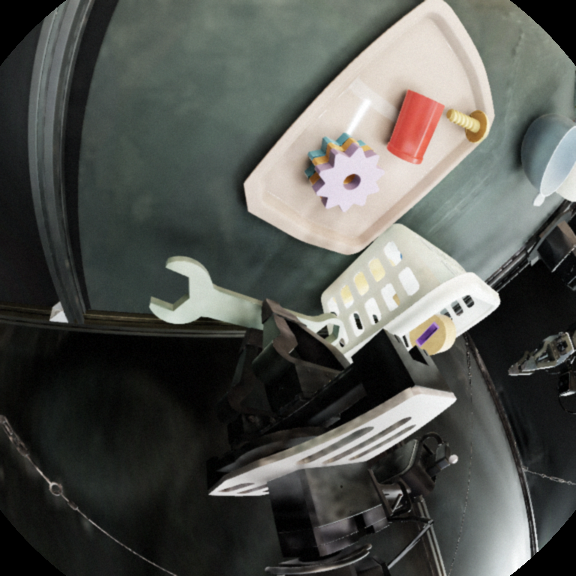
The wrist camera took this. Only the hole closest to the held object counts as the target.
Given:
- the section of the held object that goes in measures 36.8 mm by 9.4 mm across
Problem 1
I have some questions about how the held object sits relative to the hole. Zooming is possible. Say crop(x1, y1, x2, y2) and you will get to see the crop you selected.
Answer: crop(190, 150, 500, 460)
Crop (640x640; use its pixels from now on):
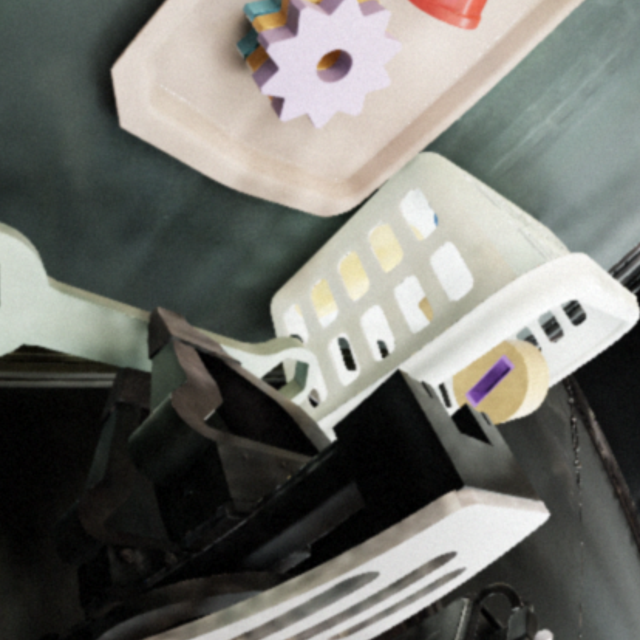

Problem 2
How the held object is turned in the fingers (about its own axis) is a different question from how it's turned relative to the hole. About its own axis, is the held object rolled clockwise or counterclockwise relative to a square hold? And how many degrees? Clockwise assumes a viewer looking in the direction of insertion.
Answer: 15° counterclockwise

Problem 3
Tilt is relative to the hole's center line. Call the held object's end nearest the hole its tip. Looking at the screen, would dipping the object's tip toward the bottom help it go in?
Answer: No

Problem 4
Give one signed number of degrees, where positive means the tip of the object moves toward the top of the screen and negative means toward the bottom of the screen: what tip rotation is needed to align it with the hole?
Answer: 11

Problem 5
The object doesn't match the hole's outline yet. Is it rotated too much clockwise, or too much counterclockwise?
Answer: It's rotated too much counterclockwise.

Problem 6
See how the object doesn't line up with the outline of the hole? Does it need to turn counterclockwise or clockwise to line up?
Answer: clockwise

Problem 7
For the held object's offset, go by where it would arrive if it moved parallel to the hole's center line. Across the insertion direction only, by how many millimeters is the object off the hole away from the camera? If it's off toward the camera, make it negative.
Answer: +4 mm

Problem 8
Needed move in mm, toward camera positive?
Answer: 4 mm

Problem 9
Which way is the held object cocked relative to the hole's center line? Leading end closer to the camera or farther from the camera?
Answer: farther

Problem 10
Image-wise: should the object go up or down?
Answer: Down
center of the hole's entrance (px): (489, 381)
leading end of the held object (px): (305, 385)
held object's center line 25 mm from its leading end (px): (267, 375)

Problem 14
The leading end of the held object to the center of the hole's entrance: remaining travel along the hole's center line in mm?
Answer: Can't tell exactly from this far: roughly 198 to 240 mm. A closer look would settle it.
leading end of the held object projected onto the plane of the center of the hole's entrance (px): (484, 376)
